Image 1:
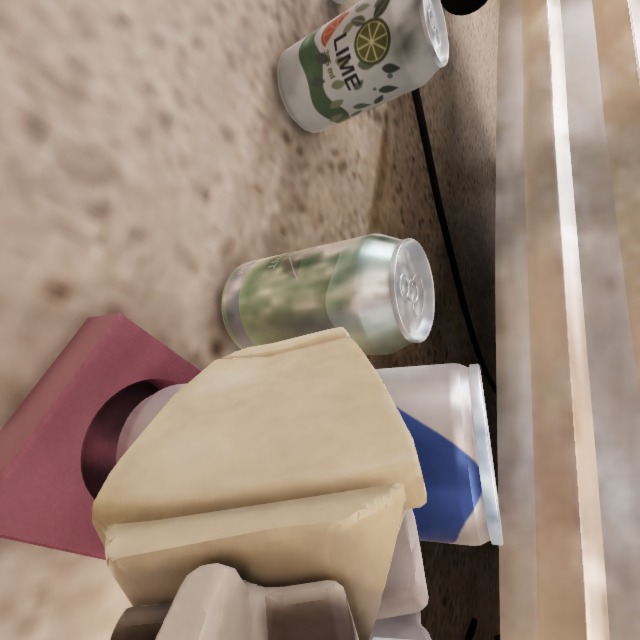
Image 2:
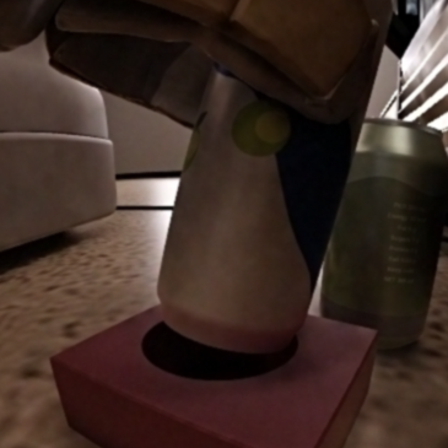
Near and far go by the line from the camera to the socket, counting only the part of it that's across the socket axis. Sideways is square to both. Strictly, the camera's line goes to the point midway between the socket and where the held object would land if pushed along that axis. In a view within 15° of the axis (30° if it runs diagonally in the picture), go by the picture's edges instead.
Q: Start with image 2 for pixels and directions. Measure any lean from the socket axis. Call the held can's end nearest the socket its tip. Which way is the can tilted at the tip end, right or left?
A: Left
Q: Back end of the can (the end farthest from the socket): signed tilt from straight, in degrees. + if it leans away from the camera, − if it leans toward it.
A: 4°
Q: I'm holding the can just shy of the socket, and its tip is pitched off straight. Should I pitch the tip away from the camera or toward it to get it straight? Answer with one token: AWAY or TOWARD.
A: AWAY
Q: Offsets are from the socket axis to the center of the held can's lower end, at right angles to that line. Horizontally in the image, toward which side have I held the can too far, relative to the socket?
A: The right.
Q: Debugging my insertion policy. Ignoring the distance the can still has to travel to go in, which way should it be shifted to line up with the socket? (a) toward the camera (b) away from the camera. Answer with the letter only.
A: b
